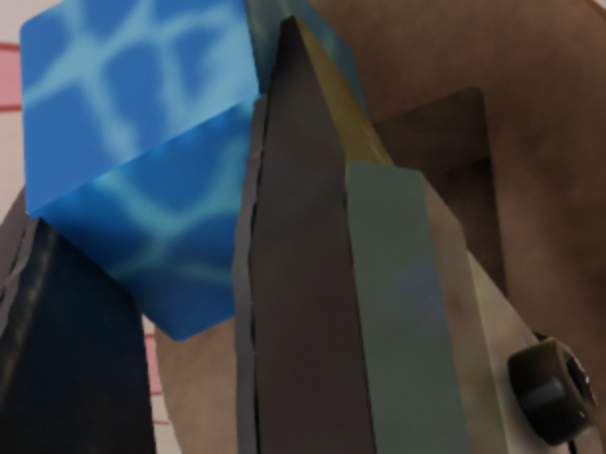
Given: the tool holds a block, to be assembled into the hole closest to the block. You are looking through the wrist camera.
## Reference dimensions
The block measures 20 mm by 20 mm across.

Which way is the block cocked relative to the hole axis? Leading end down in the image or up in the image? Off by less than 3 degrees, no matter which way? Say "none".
down
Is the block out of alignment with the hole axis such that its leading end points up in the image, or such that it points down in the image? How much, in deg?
down, 13 degrees
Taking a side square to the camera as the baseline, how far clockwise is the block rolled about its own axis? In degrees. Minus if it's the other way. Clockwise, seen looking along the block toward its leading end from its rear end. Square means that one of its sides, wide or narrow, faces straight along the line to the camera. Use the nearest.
26
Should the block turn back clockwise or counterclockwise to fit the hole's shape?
clockwise
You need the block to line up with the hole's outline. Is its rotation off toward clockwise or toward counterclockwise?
It's off toward counterclockwise.
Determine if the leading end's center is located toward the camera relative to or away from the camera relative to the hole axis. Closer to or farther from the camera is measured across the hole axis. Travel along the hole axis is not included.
away
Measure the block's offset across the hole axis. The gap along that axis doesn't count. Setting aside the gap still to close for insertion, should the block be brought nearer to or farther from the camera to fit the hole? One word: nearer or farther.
nearer
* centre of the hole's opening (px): [386, 240]
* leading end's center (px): [269, 194]
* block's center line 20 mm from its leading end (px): [128, 54]
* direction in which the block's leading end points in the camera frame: [0.53, 0.61, 0.59]
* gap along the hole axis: 11.3 mm
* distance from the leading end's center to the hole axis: 3.4 mm
